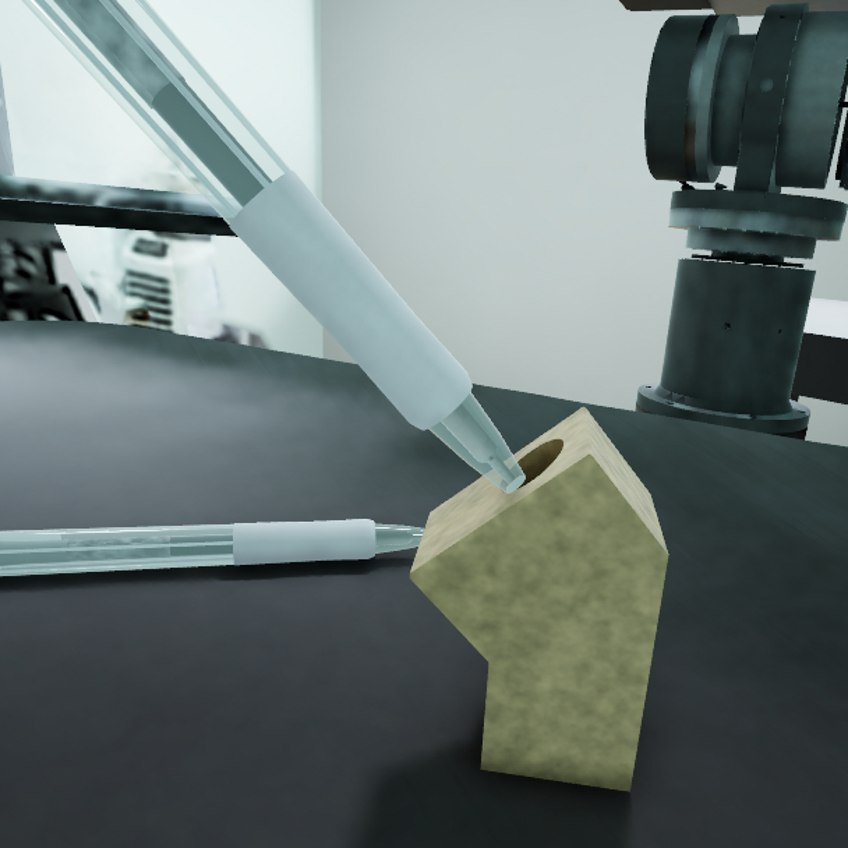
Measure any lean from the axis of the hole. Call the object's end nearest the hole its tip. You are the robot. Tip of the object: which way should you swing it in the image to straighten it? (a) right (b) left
b
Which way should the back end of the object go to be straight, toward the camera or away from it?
Away from the camera, by 2°.
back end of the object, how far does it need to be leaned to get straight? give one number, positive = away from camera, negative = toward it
+2°
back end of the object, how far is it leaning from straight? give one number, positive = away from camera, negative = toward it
-2°
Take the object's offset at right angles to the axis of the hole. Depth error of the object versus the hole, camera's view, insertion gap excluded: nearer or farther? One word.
nearer
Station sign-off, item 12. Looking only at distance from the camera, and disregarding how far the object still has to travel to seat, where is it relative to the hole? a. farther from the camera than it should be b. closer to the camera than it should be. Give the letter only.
b
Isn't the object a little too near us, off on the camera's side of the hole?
Yes
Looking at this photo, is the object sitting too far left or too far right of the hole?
It's sitting too far left.
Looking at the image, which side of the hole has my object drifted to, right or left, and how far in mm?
Left, 4 mm
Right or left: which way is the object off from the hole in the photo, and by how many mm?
Left, 4 mm
